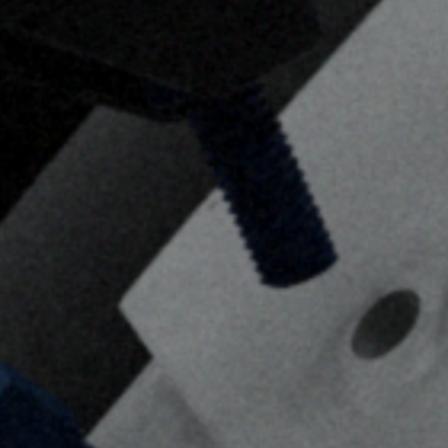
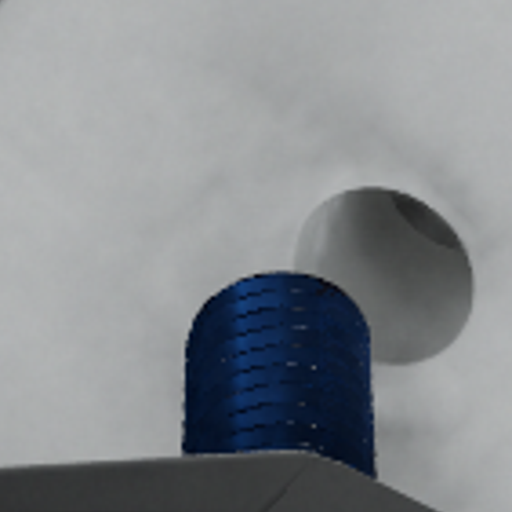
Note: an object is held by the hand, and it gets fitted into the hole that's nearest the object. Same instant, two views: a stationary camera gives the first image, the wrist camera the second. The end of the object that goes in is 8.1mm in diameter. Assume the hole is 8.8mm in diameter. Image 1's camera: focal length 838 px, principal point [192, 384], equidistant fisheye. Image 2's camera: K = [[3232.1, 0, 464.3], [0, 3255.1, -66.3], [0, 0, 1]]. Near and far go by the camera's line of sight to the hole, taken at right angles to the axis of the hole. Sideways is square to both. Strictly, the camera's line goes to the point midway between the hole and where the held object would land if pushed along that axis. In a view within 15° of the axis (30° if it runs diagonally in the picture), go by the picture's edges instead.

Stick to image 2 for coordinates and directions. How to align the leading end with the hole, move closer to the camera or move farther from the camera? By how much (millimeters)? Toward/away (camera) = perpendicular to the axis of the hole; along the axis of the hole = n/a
Farther, 0.6 mm

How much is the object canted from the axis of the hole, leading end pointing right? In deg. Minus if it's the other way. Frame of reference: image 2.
-23
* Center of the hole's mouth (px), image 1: [384, 323]
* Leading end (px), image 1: [300, 270]
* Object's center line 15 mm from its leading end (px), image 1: [238, 131]
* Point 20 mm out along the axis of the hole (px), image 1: [252, 197]
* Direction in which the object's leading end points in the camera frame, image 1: [0.42, 0.83, 0.37]
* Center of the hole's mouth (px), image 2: [381, 278]
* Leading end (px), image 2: [277, 340]
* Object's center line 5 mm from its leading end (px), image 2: [278, 412]
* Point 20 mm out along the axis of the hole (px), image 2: [232, 468]
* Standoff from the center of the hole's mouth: 11.1 mm
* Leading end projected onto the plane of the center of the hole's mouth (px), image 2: [357, 243]
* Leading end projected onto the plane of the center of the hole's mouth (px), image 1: [370, 336]

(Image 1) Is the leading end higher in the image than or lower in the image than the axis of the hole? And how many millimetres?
Lower, 2.0 mm

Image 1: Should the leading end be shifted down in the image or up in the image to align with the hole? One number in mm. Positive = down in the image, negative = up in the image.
-2.0
